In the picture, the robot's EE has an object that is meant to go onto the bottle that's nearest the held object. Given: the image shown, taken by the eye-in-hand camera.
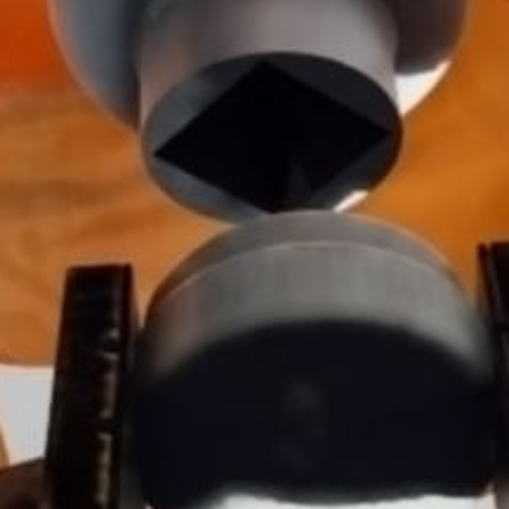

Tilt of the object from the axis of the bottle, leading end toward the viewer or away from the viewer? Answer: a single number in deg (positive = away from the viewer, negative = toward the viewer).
9
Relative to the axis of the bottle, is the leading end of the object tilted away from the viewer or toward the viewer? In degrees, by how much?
Away, 9°
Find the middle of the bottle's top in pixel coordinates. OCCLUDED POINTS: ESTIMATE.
(272, 144)
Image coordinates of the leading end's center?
(307, 333)
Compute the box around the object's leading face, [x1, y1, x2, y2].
[143, 210, 470, 442]
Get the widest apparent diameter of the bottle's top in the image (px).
263 px
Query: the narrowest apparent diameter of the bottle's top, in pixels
175 px
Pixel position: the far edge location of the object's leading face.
(315, 442)
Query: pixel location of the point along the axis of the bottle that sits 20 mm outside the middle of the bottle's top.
(281, 275)
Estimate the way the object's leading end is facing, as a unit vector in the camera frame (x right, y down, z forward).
[-0.05, -0.62, 0.78]
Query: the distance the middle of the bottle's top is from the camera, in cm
20.4 cm
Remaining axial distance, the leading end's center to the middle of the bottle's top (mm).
28 mm
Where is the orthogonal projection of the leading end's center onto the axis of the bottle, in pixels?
(285, 334)
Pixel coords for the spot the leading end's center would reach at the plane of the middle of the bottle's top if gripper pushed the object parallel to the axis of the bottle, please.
(292, 144)
